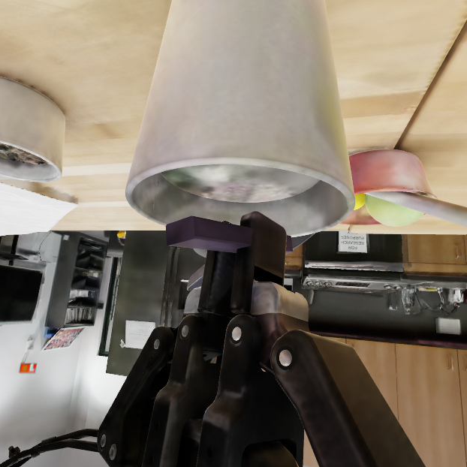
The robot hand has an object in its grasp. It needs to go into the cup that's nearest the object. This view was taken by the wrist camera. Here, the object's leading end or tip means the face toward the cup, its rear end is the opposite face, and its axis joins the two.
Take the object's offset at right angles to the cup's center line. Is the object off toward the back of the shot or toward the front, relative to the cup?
Toward the front

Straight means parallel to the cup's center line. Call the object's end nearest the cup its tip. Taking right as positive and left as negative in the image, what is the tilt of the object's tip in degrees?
-7°
